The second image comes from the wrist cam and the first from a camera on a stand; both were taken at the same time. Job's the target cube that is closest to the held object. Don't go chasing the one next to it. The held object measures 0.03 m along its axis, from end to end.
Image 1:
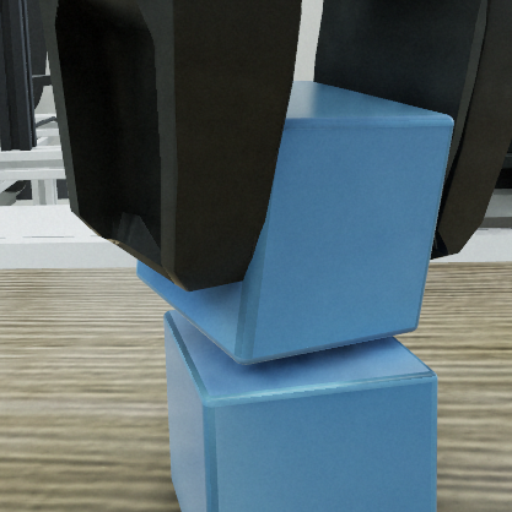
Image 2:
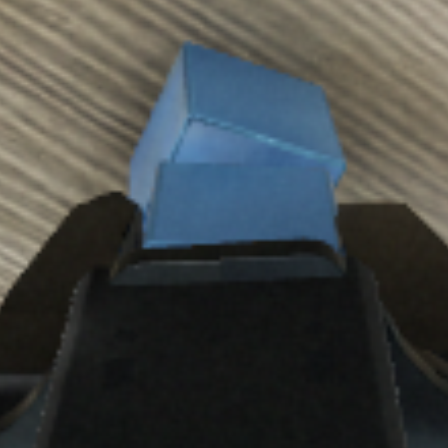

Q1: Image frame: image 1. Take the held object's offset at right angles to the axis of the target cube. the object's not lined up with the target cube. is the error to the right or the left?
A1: to the left
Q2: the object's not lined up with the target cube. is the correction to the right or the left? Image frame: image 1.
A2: to the right
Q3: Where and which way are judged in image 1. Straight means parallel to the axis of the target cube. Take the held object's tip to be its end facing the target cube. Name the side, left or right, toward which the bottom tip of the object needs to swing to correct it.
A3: right
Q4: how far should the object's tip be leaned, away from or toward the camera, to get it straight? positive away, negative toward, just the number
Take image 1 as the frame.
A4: -3°
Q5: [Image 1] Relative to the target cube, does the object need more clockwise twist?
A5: Yes.
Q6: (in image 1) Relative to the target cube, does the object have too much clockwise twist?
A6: No.
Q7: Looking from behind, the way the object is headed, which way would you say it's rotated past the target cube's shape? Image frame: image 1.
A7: Counterclockwise.
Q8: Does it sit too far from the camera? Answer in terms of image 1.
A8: Yes.
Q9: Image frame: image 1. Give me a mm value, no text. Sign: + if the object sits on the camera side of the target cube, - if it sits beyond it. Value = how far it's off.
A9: -2.0
